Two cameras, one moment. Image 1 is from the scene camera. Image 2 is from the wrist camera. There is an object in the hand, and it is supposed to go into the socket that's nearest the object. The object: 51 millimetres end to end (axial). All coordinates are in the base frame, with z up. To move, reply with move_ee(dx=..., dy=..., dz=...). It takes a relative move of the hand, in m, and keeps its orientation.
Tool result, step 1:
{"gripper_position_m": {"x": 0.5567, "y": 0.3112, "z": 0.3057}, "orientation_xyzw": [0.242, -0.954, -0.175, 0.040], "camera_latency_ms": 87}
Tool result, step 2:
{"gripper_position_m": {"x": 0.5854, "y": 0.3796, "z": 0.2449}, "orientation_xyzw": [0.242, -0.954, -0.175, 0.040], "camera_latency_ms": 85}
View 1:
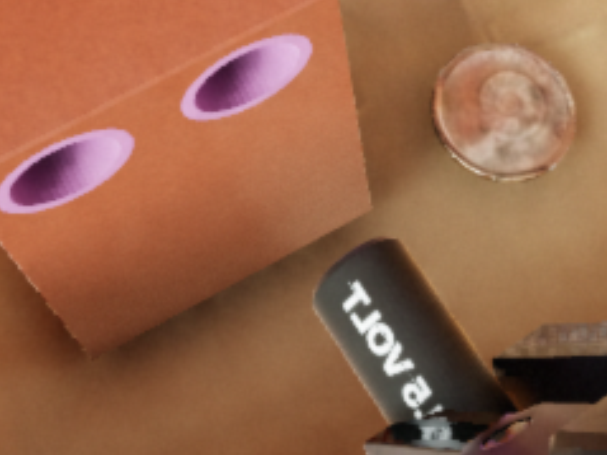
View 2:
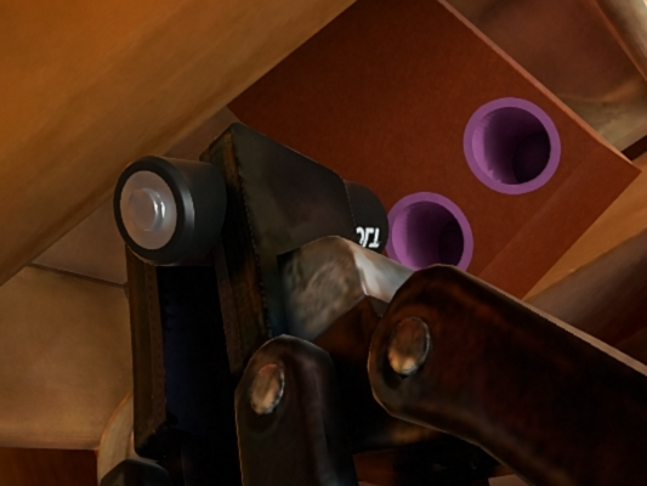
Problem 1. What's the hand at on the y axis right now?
0.3796 m
